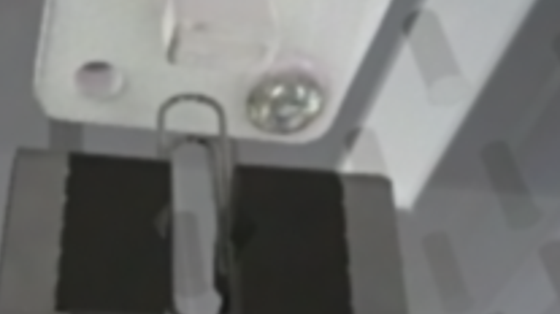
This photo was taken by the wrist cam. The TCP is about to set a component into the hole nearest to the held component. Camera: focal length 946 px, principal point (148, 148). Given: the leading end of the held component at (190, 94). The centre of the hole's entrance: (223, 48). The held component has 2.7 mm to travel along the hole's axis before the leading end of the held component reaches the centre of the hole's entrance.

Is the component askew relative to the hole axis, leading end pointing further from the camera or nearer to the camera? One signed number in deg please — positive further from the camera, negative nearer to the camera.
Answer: 8

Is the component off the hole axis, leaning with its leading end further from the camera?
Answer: yes

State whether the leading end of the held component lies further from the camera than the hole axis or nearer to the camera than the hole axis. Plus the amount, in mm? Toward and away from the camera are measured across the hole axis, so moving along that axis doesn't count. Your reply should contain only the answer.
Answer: 4 mm further

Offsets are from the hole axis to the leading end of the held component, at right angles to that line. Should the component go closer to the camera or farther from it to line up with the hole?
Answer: Closer

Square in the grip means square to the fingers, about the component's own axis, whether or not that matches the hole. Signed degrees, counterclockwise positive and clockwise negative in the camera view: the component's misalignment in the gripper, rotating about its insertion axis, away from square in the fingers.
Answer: 6°

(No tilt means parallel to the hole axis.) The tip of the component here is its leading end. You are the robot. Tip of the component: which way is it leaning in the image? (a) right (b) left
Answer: a

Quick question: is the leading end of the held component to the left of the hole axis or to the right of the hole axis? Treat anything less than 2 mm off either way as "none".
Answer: left

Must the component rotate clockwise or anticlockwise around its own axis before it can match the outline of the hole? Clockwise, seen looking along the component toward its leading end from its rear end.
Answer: clockwise
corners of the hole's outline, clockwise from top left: (184, 35), (267, 45), (261, 60), (180, 51)
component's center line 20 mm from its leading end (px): (194, 214)
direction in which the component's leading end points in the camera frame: [0.02, -0.64, 0.77]
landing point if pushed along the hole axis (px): (188, 79)
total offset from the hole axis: 6 mm
